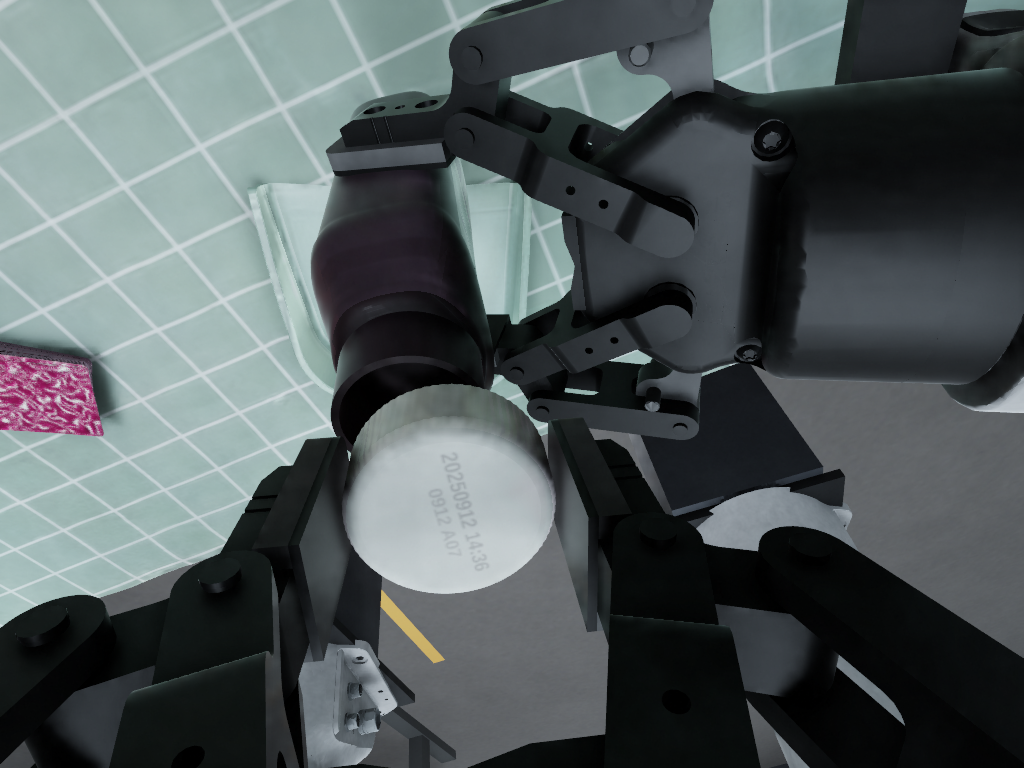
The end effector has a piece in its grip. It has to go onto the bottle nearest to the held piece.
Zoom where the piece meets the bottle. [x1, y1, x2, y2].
[120, 170, 570, 620]
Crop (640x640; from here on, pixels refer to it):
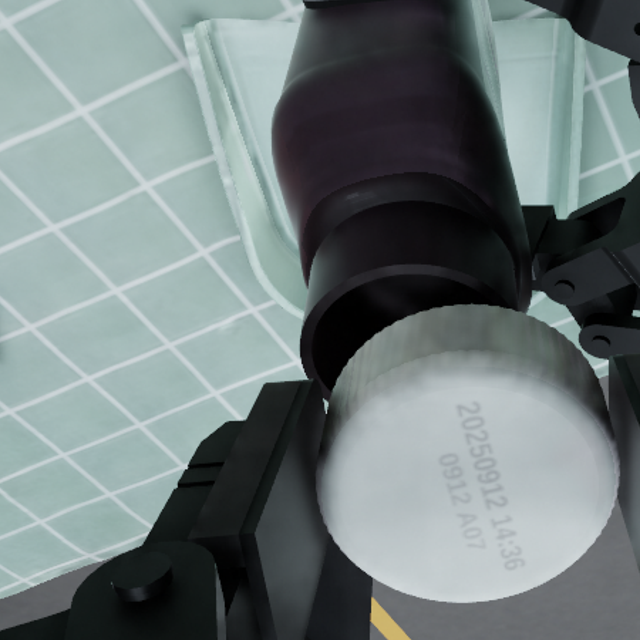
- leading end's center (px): (469, 427)
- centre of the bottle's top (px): (413, 353)
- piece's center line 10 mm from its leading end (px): (470, 467)
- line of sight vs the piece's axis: 34°
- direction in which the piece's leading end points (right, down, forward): [-0.11, -0.44, 0.89]
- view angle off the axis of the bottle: 42°
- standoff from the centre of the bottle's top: 12.9 mm
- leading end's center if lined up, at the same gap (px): (412, 413)
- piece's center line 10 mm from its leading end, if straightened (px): (472, 479)
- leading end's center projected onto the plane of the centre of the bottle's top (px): (465, 368)
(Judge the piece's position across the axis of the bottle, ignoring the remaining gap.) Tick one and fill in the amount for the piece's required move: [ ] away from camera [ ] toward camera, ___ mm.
Toward camera, 3.5 mm
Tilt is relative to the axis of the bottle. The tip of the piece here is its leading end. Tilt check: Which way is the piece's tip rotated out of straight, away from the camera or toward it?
The tip is rotated 13° away from the camera.
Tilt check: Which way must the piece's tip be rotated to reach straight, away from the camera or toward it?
The tip must be rotated 13° toward the camera.
